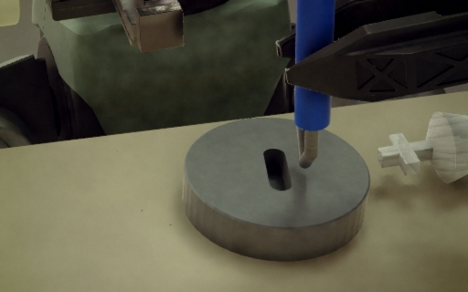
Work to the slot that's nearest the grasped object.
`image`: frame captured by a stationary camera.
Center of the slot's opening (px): (277, 169)
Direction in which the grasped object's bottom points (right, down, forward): [0.01, 0.82, 0.57]
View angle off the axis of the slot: 53.8°
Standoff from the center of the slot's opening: 3 mm
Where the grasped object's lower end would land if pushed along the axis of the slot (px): (304, 174)
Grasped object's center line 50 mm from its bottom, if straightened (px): (319, 55)
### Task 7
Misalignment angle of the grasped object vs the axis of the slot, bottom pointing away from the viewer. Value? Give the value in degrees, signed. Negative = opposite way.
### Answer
-0.2
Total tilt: 4.8°
